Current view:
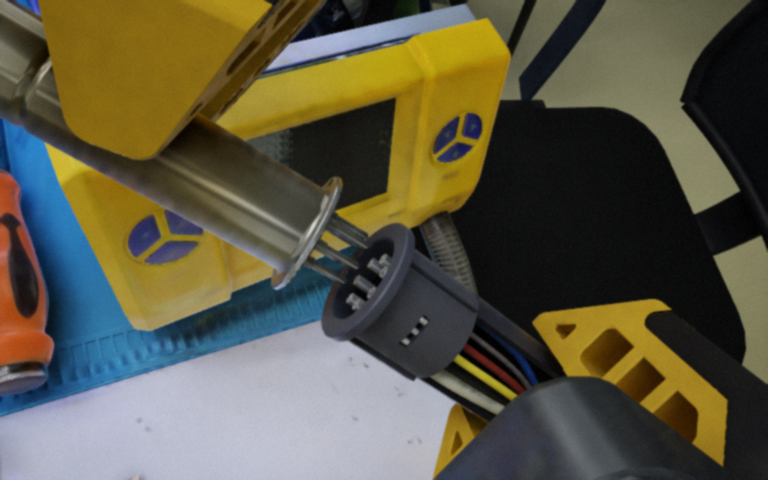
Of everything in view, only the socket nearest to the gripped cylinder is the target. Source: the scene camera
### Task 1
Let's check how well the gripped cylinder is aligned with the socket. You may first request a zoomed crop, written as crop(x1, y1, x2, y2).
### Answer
crop(180, 100, 470, 390)
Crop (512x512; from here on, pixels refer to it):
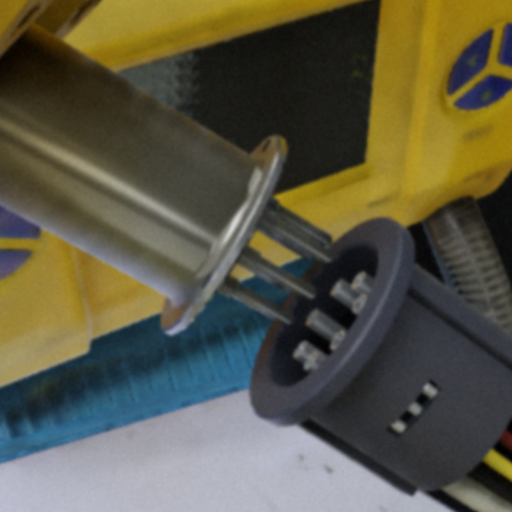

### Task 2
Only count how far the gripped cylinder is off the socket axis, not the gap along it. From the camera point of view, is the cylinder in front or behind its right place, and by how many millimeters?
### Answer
Behind, 6.4 mm

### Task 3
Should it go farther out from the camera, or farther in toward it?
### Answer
Farther in toward the camera, 6.4 mm.

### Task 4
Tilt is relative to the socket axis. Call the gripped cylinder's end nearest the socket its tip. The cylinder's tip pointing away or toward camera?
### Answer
toward

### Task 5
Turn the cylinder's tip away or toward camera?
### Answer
away

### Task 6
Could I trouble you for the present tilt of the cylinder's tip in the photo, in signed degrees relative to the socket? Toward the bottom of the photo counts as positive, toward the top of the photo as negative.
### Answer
-5°

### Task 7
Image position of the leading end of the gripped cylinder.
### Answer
(308, 283)

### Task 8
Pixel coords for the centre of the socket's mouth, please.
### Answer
(321, 312)

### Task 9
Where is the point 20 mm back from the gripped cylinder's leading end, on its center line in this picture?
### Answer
(176, 206)

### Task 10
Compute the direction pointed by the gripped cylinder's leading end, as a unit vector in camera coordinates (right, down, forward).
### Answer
[0.82, 0.49, 0.29]

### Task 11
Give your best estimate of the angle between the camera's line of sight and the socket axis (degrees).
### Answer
70°

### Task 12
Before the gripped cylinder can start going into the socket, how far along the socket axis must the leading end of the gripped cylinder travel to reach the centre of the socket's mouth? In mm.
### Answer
1.5 mm

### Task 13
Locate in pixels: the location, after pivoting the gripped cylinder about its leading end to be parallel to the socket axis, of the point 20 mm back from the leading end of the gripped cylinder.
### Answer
(184, 196)

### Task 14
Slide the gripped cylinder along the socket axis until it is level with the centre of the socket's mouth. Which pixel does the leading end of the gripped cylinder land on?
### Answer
(317, 289)

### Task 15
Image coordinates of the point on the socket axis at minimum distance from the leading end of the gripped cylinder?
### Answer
(312, 306)
